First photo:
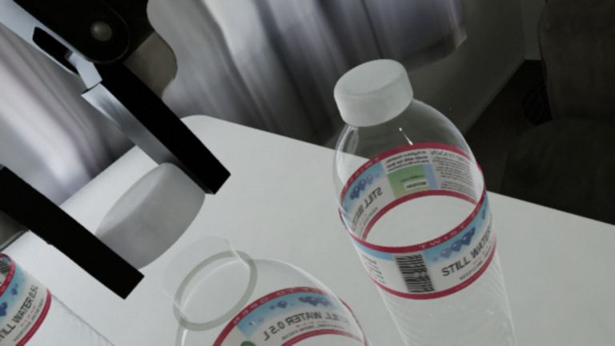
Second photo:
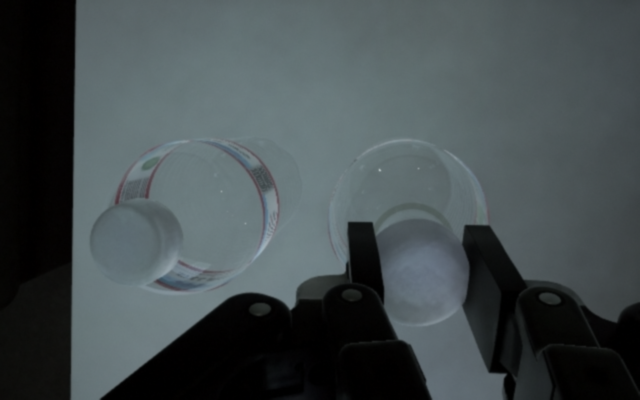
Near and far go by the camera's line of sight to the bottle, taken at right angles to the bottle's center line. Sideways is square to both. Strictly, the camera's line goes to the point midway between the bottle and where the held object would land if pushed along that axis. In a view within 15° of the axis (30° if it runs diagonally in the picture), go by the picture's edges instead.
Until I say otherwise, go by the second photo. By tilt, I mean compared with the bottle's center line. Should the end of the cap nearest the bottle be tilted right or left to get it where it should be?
right
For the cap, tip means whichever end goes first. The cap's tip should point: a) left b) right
b
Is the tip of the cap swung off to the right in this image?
No.
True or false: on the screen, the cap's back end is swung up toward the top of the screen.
False
